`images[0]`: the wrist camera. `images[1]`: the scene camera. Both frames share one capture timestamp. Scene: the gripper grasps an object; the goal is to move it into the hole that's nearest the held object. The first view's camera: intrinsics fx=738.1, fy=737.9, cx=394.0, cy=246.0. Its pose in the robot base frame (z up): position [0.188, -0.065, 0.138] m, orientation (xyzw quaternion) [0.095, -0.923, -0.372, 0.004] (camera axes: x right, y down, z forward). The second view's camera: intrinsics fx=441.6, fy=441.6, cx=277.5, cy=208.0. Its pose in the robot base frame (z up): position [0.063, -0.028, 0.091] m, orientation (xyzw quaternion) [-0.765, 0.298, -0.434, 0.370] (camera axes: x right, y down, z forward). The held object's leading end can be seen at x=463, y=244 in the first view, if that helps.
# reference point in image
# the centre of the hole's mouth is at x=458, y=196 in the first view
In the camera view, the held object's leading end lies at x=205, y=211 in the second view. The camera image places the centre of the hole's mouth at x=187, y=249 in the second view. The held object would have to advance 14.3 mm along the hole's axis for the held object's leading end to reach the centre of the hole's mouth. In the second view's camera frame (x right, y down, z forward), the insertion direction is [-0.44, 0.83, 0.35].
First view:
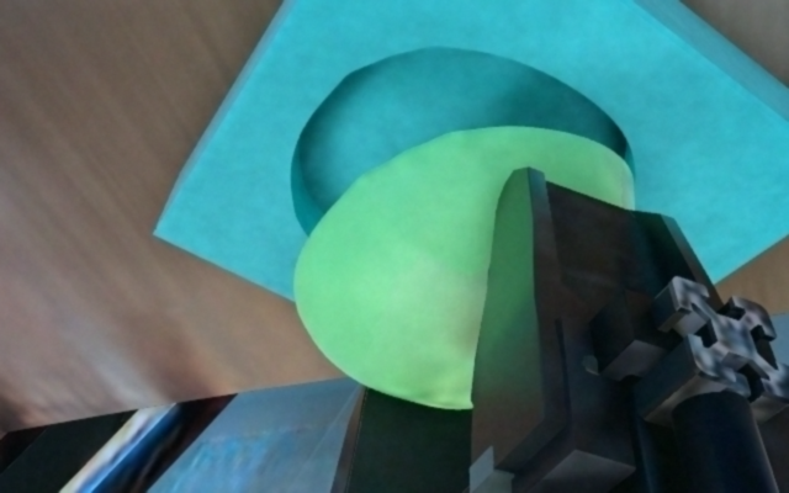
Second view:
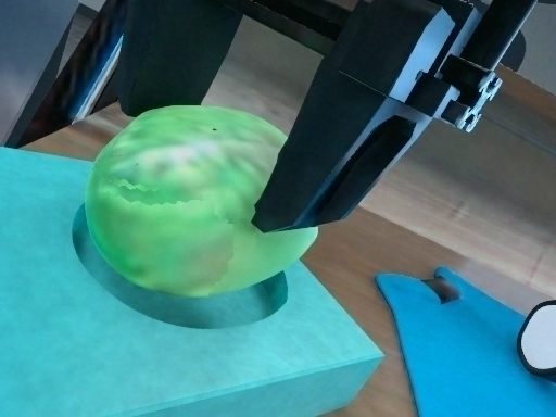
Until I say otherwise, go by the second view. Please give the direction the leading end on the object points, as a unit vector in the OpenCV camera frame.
[-0.17, 0.76, 0.62]

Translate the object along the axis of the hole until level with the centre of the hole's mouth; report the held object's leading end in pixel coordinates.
x=187, y=251

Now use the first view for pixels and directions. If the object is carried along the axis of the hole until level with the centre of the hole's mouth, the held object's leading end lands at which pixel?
x=462, y=195

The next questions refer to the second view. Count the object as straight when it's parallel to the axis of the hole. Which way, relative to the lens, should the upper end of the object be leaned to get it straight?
Away from the lens

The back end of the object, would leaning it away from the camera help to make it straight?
Yes

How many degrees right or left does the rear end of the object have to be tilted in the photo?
15° right.

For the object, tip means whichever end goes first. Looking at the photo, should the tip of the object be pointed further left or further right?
It should be pointed further left.

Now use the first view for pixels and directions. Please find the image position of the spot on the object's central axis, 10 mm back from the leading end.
x=482, y=287

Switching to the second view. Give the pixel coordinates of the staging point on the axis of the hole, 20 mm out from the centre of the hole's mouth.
x=214, y=193

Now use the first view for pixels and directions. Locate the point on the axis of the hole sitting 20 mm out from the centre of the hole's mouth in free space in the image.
x=458, y=266

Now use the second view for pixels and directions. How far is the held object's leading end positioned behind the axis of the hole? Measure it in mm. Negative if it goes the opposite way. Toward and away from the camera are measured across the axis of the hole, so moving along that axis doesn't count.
-0.9

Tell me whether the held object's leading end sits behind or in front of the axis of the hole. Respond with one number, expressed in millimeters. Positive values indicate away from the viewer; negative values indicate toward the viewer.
-0.9

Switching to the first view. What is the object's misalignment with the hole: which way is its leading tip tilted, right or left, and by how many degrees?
Left, 20 degrees

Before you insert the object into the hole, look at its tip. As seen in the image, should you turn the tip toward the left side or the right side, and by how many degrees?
The right side, 20 degrees
